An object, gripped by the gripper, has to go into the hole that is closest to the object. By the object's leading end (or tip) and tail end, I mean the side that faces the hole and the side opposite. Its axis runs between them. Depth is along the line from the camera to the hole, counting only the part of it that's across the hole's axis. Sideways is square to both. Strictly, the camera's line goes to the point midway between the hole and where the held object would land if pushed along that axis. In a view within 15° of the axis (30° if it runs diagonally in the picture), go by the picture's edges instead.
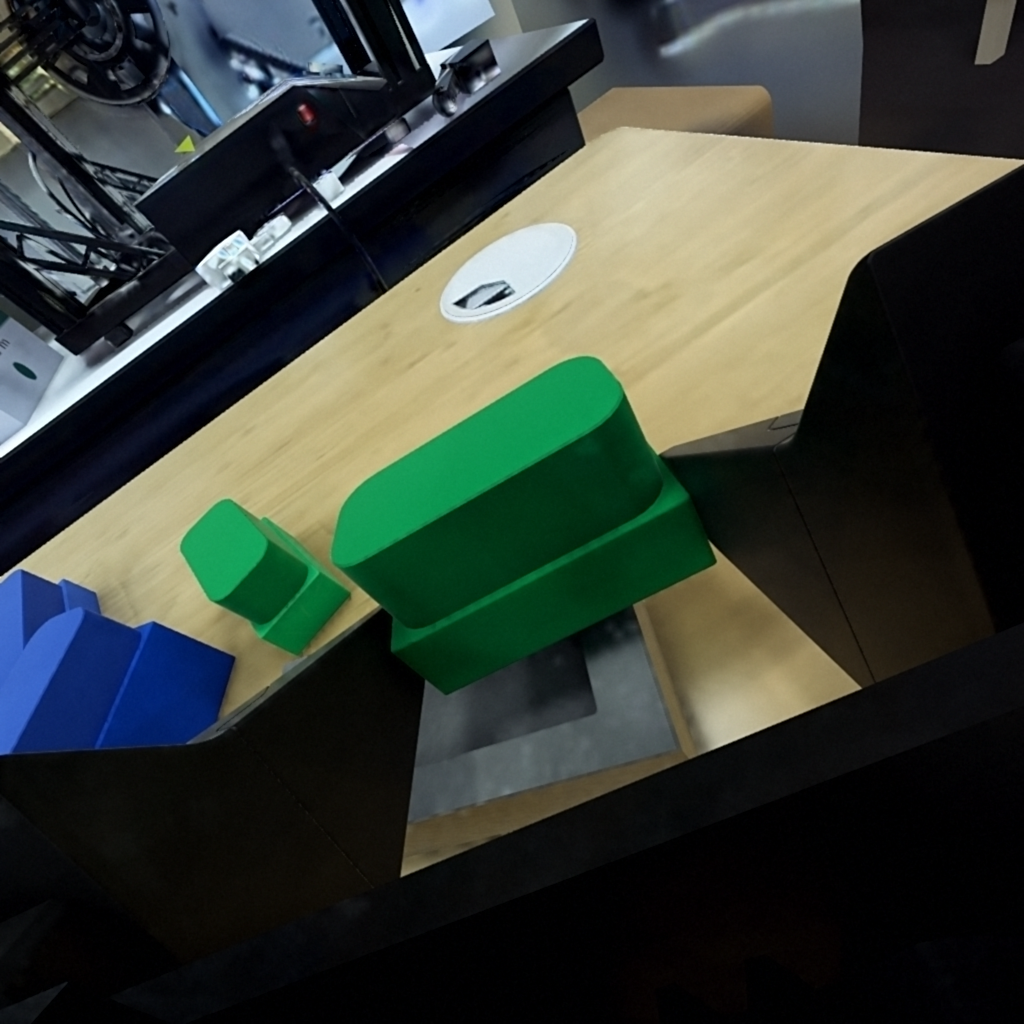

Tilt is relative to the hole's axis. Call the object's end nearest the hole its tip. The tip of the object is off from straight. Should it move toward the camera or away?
away
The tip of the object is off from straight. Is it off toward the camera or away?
toward
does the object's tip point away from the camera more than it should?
no
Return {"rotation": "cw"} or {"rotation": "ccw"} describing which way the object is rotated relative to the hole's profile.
{"rotation": "ccw"}
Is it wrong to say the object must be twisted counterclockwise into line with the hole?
Yes
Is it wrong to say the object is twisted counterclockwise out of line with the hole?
No
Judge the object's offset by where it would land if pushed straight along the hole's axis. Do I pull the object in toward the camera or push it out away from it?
Push it out away from the camera, 9 mm.
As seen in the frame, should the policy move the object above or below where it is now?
Below
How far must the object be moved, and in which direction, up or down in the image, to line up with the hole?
33 mm down
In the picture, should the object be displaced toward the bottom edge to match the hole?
Yes
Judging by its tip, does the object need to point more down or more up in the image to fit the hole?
up
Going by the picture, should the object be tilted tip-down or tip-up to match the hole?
tip-up
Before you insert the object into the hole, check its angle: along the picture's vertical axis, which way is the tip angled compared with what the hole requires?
Down
